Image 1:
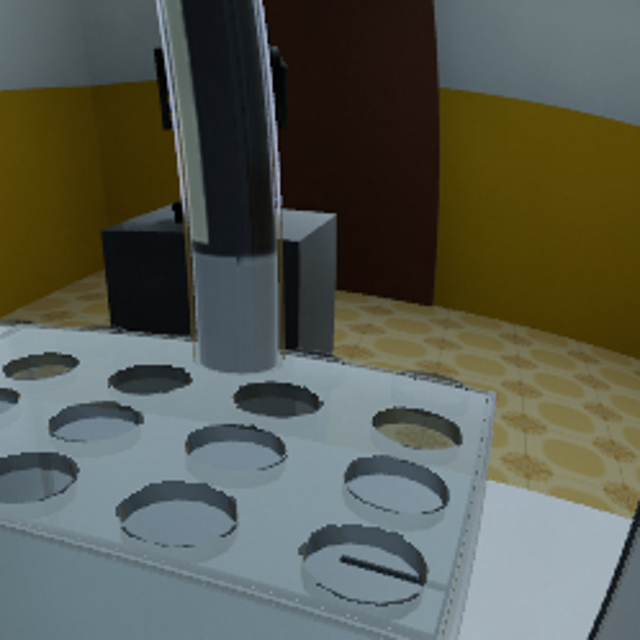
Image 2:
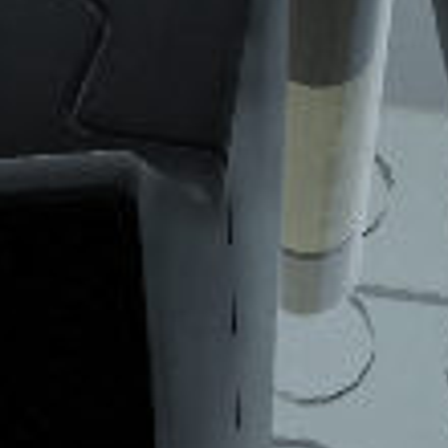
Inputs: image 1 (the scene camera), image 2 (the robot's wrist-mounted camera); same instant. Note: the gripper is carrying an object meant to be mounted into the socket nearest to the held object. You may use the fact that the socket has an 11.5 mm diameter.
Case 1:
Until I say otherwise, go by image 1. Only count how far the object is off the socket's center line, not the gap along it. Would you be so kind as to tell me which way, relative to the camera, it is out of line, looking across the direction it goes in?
Toward the camera
